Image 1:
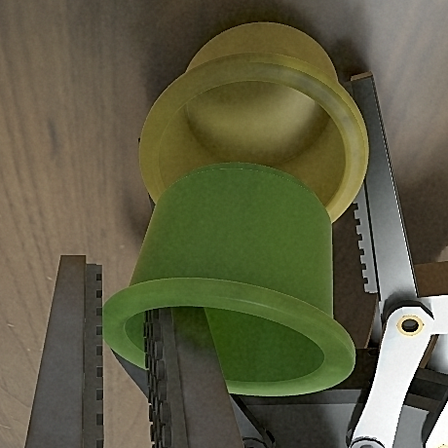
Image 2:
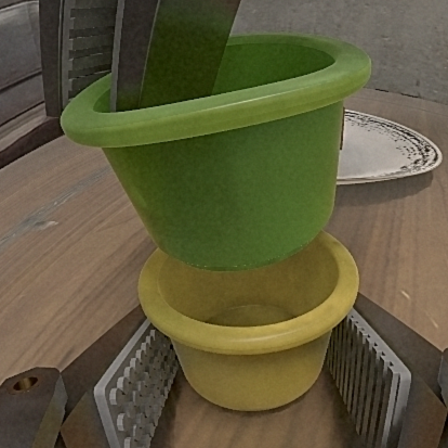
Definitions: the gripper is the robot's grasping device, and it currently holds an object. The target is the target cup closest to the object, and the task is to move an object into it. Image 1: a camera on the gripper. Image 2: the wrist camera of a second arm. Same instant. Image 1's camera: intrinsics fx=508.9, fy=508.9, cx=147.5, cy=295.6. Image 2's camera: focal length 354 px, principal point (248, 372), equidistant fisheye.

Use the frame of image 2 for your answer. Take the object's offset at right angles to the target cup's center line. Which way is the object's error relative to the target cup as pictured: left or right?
Left
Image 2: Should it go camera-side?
No.
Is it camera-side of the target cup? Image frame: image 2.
Yes.
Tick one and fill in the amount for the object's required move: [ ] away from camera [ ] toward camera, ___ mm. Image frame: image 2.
Away from camera, 1.8 mm
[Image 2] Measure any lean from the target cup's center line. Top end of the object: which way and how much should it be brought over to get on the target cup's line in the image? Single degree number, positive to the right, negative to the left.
6°
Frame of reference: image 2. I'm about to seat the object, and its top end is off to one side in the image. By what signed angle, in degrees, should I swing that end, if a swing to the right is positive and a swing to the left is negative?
6°
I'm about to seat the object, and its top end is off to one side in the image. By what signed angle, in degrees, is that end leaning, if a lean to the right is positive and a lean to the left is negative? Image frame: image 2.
-6°
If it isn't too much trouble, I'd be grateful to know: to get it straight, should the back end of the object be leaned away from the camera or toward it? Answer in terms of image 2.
Away
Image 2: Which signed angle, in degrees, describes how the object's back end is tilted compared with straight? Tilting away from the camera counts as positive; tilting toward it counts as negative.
-12°
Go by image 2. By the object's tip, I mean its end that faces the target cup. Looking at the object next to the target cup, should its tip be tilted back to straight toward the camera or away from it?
Its tip should be tilted back toward the camera.
